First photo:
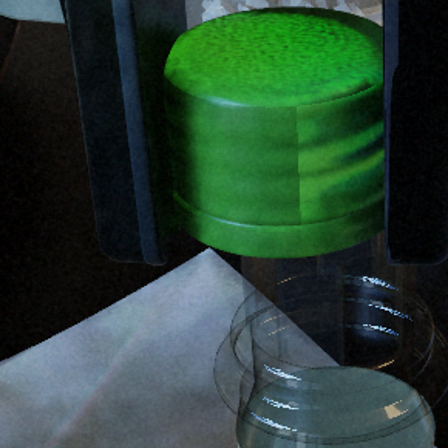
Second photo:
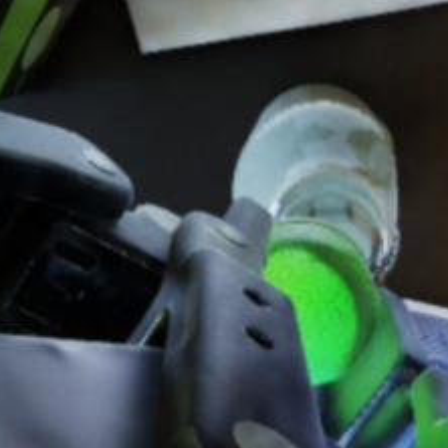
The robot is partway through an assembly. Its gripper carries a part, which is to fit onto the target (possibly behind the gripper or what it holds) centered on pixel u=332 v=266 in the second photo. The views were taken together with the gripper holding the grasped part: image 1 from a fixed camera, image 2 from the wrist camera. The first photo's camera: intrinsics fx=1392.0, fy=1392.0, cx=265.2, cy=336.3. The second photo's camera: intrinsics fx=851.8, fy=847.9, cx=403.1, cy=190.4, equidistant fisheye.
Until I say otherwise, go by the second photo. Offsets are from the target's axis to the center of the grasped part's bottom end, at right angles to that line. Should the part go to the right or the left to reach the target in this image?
The right
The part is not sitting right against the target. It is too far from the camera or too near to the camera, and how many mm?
Too far from the camera, by 2 mm.
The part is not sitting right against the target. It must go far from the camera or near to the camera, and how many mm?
Near to the camera, by 2 mm.
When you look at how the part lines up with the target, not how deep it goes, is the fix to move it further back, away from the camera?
No
